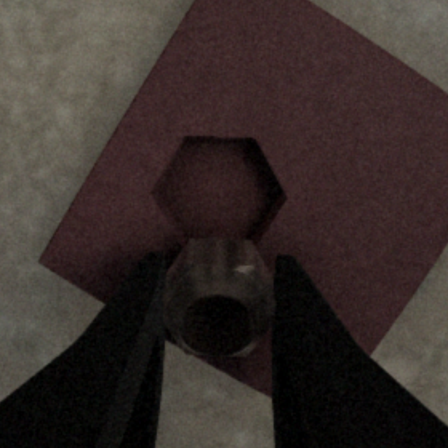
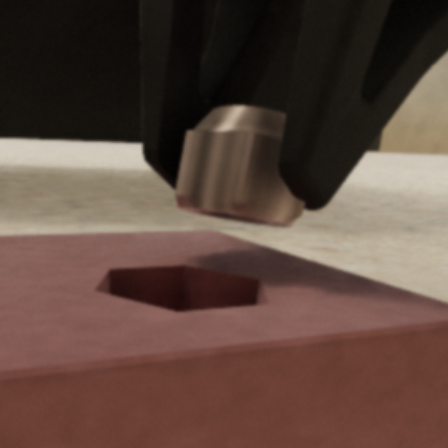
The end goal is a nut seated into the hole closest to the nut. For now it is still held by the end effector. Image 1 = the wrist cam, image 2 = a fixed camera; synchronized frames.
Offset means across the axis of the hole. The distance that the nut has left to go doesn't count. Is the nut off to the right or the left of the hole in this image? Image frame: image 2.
The right
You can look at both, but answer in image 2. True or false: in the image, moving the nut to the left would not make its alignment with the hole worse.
True
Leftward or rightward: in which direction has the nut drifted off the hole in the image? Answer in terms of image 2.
Rightward
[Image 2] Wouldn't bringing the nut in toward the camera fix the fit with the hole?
Yes
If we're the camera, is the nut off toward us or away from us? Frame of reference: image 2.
away from us
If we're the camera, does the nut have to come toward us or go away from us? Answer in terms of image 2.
toward us
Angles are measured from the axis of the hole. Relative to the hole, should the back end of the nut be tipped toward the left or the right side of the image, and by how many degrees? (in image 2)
Toward the left side, 6 degrees
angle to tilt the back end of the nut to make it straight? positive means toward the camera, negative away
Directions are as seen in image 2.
+10°
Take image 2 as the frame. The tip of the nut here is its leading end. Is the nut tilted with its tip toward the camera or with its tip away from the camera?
It's tilted 10° with its tip toward the camera.
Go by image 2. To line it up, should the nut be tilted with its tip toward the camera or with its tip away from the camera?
Tilt it 10° with its tip away from the camera.
